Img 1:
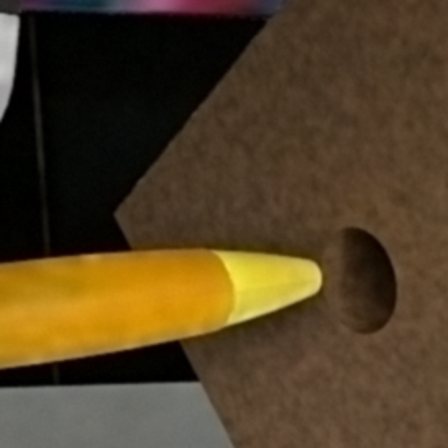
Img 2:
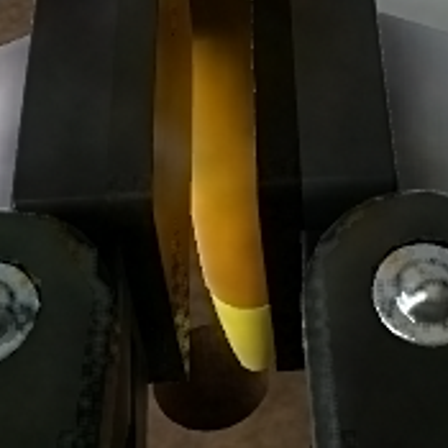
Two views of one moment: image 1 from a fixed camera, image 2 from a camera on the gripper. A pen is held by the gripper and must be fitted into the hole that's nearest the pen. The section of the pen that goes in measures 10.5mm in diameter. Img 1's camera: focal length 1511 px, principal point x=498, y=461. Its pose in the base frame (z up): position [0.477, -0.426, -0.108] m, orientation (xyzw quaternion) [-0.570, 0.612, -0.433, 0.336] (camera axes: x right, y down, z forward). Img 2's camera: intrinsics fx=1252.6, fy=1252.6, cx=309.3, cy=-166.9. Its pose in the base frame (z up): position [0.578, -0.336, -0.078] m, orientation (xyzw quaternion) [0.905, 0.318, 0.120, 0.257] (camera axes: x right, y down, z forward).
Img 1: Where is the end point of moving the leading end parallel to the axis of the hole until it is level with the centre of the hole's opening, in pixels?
x=327, y=273
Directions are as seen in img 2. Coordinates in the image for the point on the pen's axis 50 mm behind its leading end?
x=229, y=27
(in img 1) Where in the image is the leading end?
x=311, y=277
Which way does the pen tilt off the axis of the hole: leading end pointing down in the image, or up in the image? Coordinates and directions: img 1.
down
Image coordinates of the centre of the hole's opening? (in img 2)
x=211, y=375
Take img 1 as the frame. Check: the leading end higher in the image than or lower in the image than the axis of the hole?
higher
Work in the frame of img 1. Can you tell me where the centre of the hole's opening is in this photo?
x=357, y=281
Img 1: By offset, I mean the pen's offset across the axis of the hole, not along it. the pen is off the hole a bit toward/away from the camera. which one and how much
away, 4.9 mm
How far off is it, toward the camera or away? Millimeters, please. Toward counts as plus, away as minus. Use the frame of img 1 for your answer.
-4.9 mm
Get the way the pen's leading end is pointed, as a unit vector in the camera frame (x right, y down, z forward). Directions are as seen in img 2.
[0.02, 0.80, 0.60]
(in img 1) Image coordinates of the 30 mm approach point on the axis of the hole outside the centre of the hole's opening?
x=154, y=329
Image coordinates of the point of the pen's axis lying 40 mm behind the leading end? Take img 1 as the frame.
x=15, y=314
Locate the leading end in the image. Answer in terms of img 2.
x=257, y=353
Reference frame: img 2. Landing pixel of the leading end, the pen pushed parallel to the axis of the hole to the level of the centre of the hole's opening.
x=259, y=368
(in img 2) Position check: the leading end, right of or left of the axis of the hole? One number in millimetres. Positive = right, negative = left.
5.2
